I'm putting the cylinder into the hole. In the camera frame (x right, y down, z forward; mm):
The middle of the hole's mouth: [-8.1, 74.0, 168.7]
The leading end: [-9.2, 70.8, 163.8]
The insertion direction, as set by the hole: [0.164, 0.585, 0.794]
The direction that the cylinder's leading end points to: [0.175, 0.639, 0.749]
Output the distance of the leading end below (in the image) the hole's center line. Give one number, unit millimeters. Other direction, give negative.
0.3

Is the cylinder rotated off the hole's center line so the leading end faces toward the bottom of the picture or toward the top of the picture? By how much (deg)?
4.0° down

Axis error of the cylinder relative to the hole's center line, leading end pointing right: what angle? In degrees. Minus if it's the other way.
0.6
